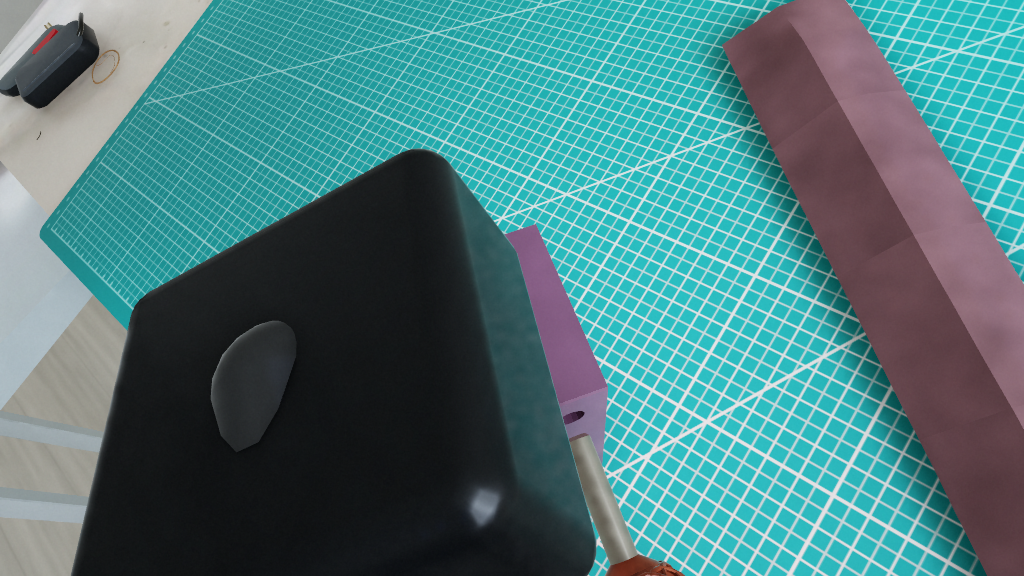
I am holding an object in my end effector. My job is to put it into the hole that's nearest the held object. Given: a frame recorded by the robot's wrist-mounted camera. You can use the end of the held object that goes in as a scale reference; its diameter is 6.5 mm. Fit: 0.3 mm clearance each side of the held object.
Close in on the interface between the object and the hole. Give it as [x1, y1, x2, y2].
[460, 346, 690, 576]
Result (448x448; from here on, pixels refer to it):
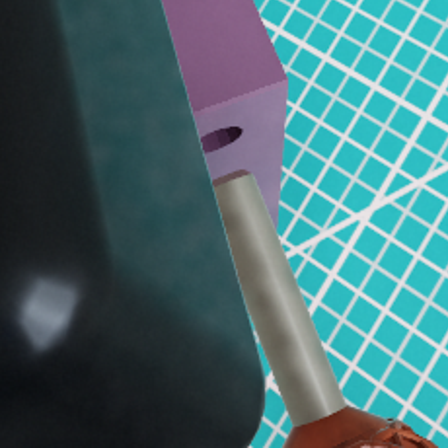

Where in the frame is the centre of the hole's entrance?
(215, 140)

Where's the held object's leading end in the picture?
(224, 176)

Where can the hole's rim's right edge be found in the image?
(243, 129)

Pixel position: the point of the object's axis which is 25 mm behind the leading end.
(307, 384)

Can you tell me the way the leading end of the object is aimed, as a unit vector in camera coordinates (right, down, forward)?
[-0.35, -0.89, 0.30]

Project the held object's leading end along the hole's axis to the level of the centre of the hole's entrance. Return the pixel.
(207, 134)

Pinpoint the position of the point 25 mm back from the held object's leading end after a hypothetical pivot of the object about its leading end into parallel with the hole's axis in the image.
(306, 383)

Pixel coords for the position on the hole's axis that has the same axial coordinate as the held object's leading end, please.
(232, 182)

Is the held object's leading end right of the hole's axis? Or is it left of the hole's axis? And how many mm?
Left, 0.6 mm

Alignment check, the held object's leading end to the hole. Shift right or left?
Right

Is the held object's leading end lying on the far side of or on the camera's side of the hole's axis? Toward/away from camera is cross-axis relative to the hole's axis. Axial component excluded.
Camera's side

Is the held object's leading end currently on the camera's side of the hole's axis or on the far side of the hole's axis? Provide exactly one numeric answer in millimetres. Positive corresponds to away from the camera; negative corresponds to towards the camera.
-3.2

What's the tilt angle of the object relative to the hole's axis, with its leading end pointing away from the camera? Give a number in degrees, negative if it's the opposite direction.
-13

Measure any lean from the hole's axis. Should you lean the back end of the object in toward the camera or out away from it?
toward
